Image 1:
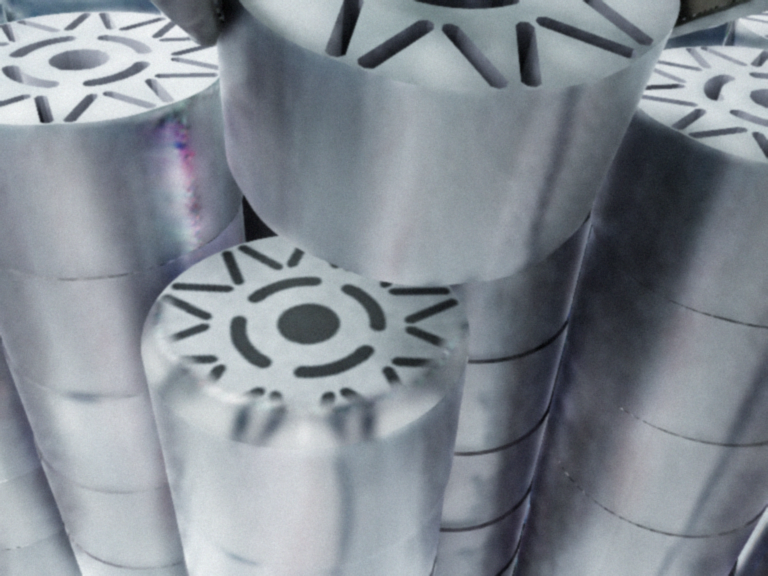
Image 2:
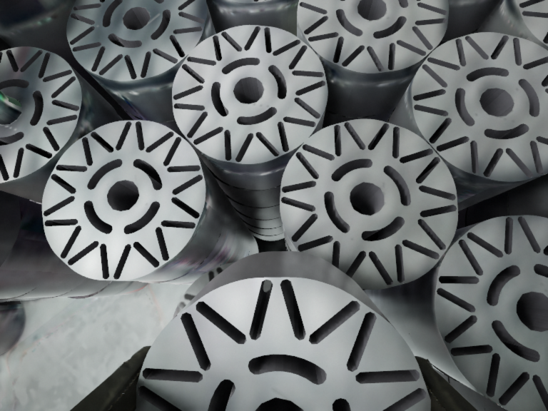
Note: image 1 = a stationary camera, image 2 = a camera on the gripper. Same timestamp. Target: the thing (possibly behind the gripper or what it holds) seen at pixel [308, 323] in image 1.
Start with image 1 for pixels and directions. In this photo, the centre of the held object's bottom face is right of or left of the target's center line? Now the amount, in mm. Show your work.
Leading end at x=414, y=141, target at x=308, y=323
Gap along the axis ≈ 43.6 mm
Pushed straight on, it lands at x=402, y=307
Its miss has a component of 93.6 px right
Scale that way ≈ 4.27 px/mm
Offset = 93.6 / 4.27 = 21.9 mm
Answer: 21.9 mm right
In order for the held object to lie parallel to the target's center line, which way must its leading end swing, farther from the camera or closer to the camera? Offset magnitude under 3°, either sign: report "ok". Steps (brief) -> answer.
If it were straight, the held object would be seen about 64° from end-on
It's seen about 50° from end-on
Its rear end leans 64 - 50 = 14° closer to the camera, so its leading end points farther from the camera
Answer: closer
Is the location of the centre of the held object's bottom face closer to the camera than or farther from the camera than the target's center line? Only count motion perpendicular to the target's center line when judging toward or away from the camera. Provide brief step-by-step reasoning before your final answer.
Image 1: leading end at x=414, y=141, target at x=308, y=323
Image 2: leading end at x=282, y=349, target at x=240, y=335
Let g be the gap along the axis, d the offset away from image 1's camera, and s the offset to the right in image 1
s ≈ 21.9 mm
In image 1 it looks 36.1 mm out along the axis: 0.76 g + 0.65 d - 0.05 s = 36.1
In image 2 it looks -7.7 mm out along the axis: 0.22 g - 0.81 d - 0.55 s = -7.7
Solving: g = 43.4 mm, d = 6.4 mm
Answer: farther
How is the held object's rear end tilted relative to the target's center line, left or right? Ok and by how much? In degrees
3° right
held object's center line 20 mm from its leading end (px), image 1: x=428, y=56
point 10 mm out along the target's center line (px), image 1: x=307, y=289
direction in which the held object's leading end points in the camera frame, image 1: [-0.10, 0.61, 0.78]
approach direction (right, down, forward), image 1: [-0.04, 0.79, 0.61]
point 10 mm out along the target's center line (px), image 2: x=237, y=338
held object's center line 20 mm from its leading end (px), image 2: x=281, y=379
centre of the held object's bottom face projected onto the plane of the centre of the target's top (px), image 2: x=285, y=331
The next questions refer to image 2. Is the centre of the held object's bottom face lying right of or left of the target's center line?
right
